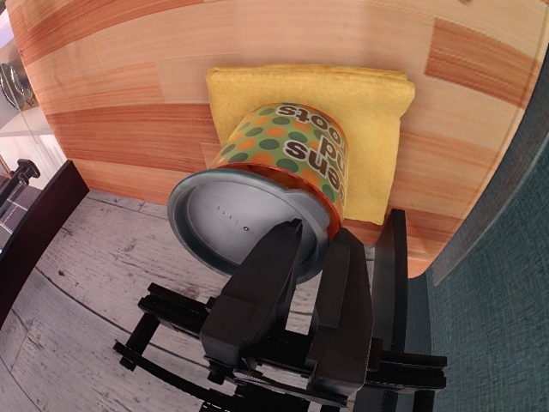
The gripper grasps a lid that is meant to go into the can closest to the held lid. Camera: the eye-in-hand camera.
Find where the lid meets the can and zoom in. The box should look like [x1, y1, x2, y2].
[120, 60, 440, 380]
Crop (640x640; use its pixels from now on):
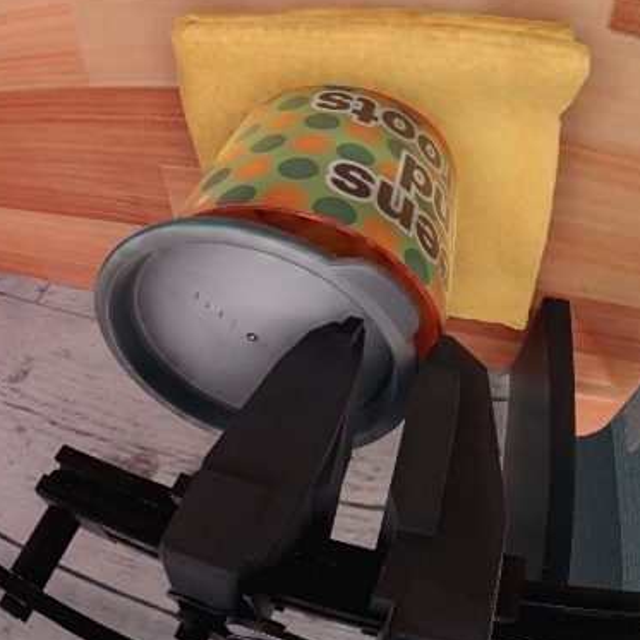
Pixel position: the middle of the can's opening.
[288, 328]
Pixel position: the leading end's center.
[255, 340]
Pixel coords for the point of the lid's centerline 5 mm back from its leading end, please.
[247, 358]
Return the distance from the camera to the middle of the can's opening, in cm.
10.7 cm
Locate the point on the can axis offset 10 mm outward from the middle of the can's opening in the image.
[274, 367]
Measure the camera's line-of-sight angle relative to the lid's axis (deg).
52°
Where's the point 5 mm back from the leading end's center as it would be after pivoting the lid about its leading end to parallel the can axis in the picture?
[247, 359]
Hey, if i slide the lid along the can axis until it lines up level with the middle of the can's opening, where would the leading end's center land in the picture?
[264, 318]
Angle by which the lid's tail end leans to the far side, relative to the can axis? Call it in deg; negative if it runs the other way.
-5
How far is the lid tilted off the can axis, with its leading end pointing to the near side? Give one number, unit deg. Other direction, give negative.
-5
